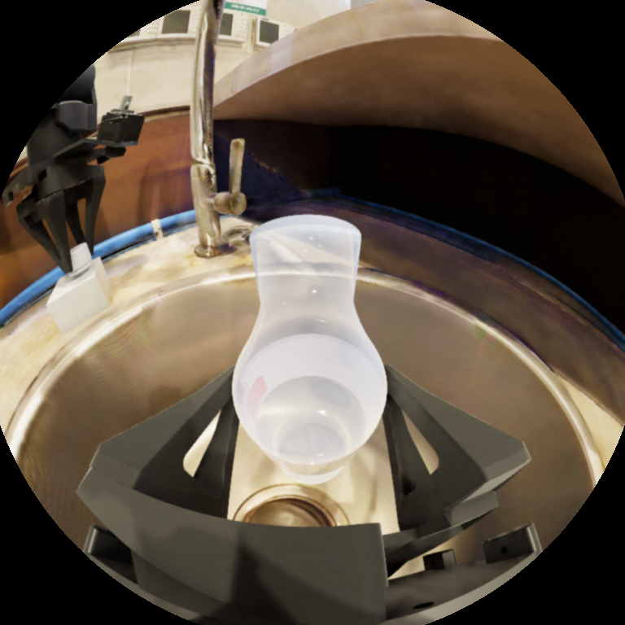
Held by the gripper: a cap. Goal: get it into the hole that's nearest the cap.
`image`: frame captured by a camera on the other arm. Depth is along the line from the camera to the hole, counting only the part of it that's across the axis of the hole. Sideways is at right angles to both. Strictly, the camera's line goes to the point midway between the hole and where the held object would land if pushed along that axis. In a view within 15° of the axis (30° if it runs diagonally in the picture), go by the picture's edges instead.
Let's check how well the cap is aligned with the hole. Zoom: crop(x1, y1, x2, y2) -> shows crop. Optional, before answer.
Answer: crop(40, 220, 140, 320)
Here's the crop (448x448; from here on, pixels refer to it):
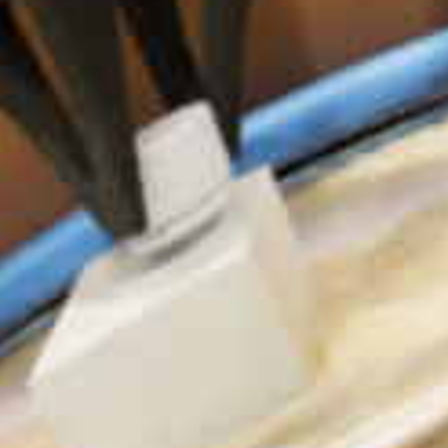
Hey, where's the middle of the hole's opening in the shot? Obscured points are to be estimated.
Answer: [172, 238]
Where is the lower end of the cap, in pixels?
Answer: [184, 218]
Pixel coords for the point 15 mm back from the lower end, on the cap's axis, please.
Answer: [160, 159]
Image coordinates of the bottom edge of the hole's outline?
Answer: [112, 279]
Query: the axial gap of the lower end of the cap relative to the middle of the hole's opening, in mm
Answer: 2.4
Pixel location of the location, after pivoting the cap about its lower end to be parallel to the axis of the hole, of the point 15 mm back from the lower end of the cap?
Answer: [161, 159]
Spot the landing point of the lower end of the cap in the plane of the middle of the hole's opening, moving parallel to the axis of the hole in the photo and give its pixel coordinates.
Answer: [188, 228]
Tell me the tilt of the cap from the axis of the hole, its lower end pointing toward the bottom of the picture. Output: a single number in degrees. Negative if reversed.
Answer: -1
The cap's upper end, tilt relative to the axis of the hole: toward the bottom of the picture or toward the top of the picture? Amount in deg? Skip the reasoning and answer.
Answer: 1° down
